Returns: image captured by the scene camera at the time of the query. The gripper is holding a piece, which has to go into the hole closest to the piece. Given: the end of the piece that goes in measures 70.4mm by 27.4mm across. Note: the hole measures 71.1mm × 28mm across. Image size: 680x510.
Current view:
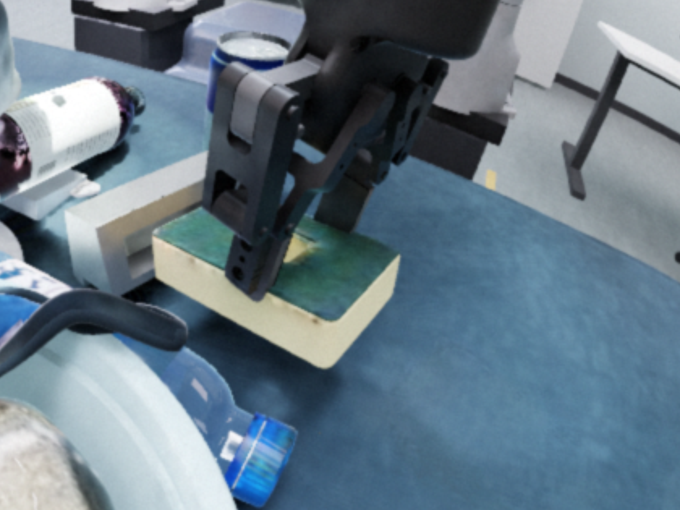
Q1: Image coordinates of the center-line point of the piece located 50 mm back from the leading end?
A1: [266, 260]
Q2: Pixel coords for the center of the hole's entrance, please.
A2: [175, 234]
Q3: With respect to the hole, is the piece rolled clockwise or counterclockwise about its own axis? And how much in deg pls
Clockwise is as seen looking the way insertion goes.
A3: Clockwise, 3°
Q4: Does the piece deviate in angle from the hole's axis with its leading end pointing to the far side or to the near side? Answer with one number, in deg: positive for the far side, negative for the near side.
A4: -8
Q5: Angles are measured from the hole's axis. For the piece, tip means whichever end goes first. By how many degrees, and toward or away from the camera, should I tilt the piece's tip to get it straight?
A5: 8 degrees, away from the camera.
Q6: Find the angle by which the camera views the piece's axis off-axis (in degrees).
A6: 51°
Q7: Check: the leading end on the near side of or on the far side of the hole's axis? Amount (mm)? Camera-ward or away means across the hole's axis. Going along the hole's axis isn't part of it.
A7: Near side, 7.5 mm
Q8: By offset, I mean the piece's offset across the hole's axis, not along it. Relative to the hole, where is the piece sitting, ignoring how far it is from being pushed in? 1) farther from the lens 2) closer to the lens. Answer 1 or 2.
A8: 2
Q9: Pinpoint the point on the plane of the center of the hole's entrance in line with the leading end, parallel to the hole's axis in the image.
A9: [171, 220]
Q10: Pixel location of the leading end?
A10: [195, 230]
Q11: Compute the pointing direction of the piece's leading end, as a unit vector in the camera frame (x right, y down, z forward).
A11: [-0.78, -0.36, 0.52]
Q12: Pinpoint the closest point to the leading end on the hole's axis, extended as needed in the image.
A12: [199, 245]
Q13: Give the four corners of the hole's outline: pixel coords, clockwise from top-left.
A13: [122, 237], [216, 193], [221, 232], [131, 280]
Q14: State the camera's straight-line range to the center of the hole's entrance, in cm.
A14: 31.5 cm
